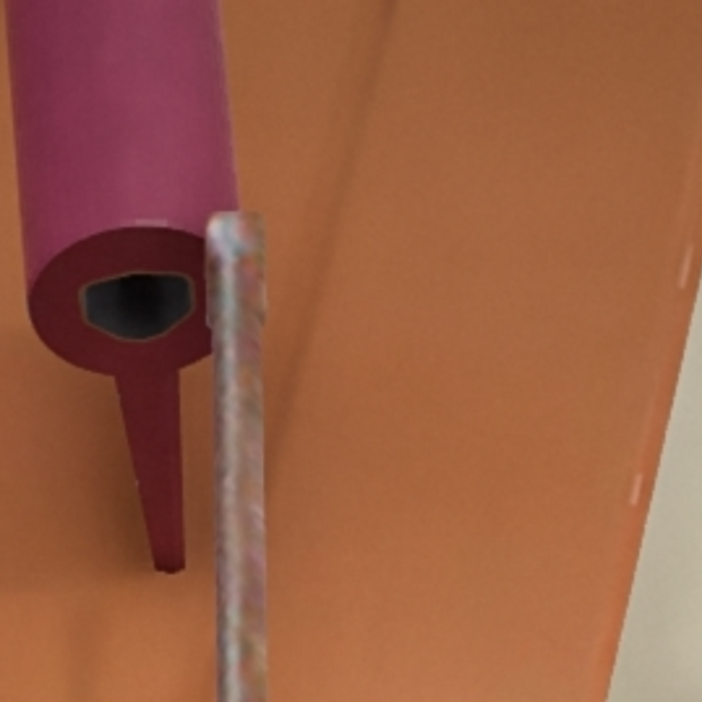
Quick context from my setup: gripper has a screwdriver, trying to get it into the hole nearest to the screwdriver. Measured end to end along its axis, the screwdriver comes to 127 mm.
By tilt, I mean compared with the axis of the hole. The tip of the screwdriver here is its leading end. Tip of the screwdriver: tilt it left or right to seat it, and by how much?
Left by 4°
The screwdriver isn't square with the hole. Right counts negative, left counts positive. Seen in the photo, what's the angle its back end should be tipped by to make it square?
-4°
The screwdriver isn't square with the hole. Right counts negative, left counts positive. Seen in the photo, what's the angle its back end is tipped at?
4°
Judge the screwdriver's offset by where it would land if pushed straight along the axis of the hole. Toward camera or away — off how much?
11.8 mm toward the camera.
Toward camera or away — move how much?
11.8 mm away from the camera.
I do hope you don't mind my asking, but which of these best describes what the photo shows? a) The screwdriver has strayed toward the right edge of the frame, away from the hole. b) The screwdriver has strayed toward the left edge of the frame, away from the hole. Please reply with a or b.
a
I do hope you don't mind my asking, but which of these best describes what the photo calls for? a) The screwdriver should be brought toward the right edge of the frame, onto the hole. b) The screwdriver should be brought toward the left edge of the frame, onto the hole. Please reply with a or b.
b
